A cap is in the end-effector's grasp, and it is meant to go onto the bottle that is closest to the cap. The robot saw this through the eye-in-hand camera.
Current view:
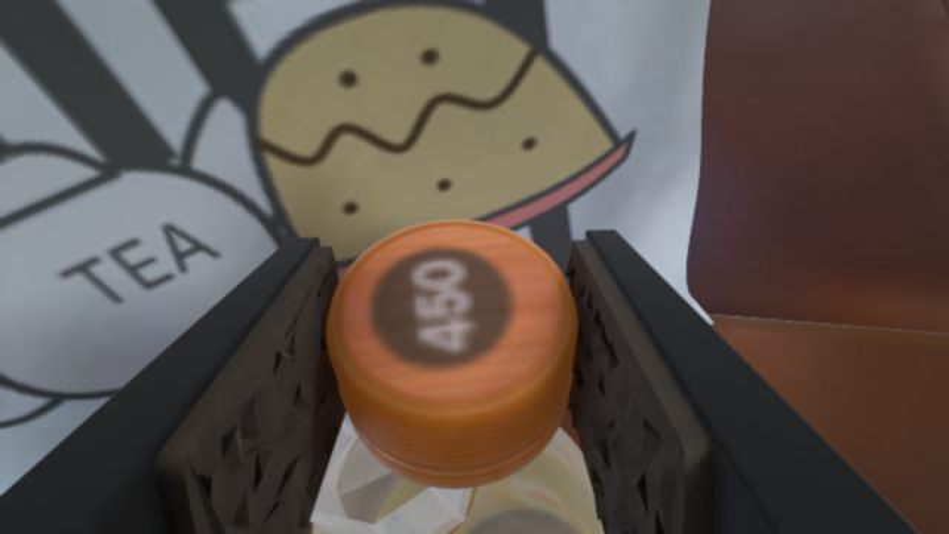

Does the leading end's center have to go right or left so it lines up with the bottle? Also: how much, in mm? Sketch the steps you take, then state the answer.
Leading end at (457, 380), bottle at (371, 441)
Gap along the axis ≈ 4.0 mm
Pushed straight on, it lands at (463, 391)
Its miss has a component of 90.0 px right
Scale that way ≈ 6.45 px/mm
Offset = 90.0 / 6.45 = 14.0 mm
Answer: left, 14.0 mm
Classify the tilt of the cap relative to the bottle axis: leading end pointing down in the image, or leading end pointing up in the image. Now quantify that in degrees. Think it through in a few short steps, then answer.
Leading end at (457, 380)
10 mm back along its center line: (454, 342)
If it were straight, that would be at (439, 346)
The difference has a component of 2.9 px up in the image
At about 6.59 px/mm, that's 2.9 / 6.59 = 0.4 mm
Its back end leans asin(0.4 / 10) = 2° that way, so its leading end points down in the image
Answer: down, 2 degrees
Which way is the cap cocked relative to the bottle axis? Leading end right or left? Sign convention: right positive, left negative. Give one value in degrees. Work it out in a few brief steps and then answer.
Leading end at (457, 380)
10 mm back along its center line: (454, 342)
If it were straight, that would be at (439, 346)
The difference has a component of 14.4 px right
At about 7.36 px/mm, that's 14.4 / 7.36 = 2.0 mm
Its back end leans asin(2.0 / 10) = 12° that way, so its leading end points left
Answer: -12
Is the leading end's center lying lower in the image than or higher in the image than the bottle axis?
higher
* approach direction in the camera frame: [0.22, 0.60, 0.77]
